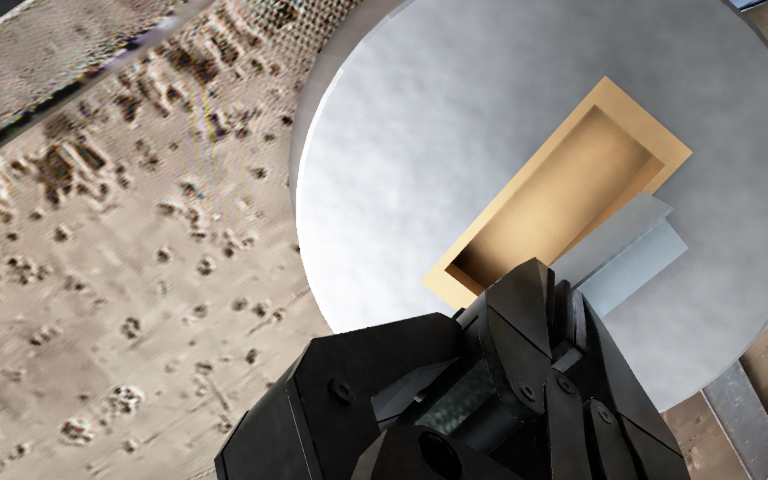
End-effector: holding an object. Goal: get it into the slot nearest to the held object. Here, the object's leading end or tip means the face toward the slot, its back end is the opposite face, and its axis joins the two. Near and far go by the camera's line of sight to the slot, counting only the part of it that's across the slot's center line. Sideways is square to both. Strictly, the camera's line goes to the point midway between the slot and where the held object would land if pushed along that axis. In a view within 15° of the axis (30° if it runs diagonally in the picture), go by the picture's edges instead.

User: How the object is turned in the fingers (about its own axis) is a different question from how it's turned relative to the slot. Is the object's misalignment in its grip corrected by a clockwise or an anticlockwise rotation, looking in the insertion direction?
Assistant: Anticlockwise
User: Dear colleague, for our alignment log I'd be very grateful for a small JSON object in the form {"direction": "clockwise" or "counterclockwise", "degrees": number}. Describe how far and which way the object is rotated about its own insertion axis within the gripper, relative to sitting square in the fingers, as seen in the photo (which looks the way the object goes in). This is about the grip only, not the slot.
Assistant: {"direction": "clockwise", "degrees": 10}
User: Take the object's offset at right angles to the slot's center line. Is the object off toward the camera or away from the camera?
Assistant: away from the camera
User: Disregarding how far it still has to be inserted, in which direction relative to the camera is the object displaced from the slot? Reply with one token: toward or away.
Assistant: away
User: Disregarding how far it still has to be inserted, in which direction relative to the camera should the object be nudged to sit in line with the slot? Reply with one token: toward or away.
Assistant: toward
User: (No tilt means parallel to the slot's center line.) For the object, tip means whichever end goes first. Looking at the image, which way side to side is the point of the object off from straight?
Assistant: Left
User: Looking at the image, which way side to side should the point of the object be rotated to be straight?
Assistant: Right
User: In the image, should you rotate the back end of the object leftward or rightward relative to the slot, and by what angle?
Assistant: Leftward, 7°
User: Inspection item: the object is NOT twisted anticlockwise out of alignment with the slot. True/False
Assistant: True
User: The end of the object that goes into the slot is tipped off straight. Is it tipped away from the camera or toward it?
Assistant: away
